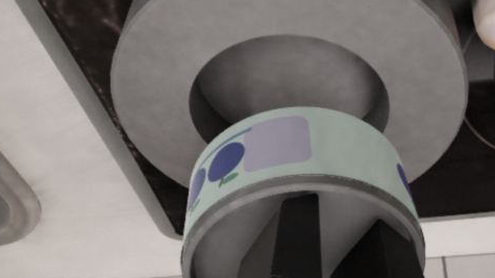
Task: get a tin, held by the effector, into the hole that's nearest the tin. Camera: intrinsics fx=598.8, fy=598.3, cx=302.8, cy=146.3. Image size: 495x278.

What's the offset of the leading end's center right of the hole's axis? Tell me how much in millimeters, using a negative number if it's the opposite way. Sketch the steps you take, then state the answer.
Leading end at x=298, y=195, hole at x=289, y=114
Gap along the axis ≈ 34.3 mm
Pushed straight in, it lands at x=300, y=113
Its miss has a component of 11.4 px right
Scale that way ≈ 2.98 px/mm
Offset = 11.4 / 2.98 = 3.8 mm
=> 3.8
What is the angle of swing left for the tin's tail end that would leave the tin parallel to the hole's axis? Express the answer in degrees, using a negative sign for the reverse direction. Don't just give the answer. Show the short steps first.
Leading end at x=298, y=195
10 mm back along its center line: x=300, y=219
If it were straight, that would be at x=297, y=223
The difference has a component of 2.5 px right
At about 3.5 px/mm, that's 2.5 / 3.5 = 0.7 mm
Its tail end leans asin(0.7 / 10) = 4° that way, so its leading end points left
=> 4
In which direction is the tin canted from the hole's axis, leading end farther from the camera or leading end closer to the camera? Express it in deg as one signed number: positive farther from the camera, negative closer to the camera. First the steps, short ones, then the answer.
If it were straight, the tin would be seen about 53° from end-on
It's seen about 43° from end-on
Its tail end leans 53 - 43 = 10° closer to the camera, so its leading end points farther from the camera
=> 10
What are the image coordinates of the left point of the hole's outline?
x=189, y=110
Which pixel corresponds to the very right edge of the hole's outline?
x=388, y=117
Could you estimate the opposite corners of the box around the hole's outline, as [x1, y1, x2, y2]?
[188, 35, 389, 175]
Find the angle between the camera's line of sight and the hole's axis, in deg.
46 degrees
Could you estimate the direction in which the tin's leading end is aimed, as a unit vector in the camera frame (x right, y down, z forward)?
[-0.06, -0.62, 0.78]
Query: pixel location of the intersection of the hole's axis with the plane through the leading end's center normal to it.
x=285, y=196
